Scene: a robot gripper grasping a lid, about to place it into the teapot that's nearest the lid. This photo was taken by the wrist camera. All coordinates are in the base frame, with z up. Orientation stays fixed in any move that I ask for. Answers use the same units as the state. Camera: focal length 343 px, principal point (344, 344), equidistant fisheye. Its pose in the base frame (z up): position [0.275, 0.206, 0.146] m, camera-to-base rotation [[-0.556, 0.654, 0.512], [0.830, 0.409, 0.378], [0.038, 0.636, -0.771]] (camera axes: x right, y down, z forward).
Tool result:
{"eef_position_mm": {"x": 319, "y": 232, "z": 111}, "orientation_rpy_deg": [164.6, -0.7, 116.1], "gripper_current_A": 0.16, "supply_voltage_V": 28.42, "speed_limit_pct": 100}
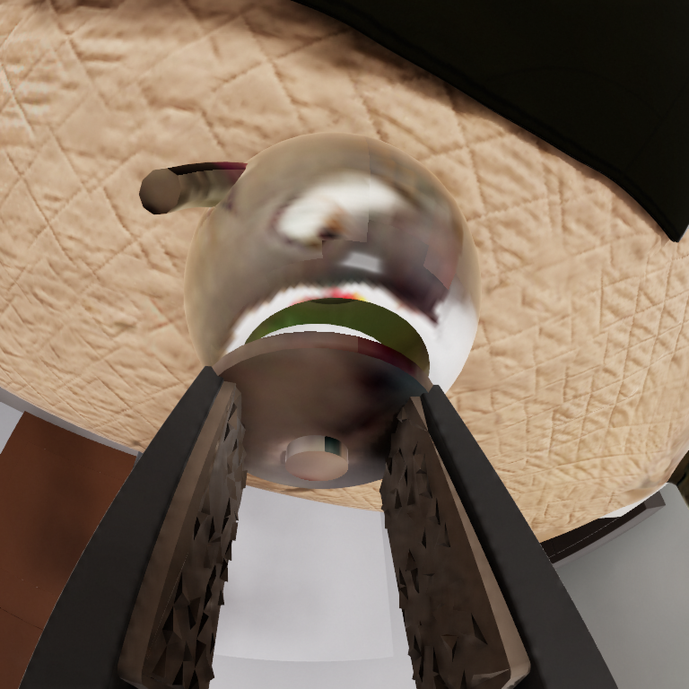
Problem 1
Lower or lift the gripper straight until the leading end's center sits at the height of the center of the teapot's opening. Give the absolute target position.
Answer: {"x": 319, "y": 232, "z": 109}

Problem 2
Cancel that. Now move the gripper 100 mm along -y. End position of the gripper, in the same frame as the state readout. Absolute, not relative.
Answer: {"x": 319, "y": 132, "z": 111}

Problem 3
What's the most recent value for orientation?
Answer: [164.6, -0.7, 116.1]
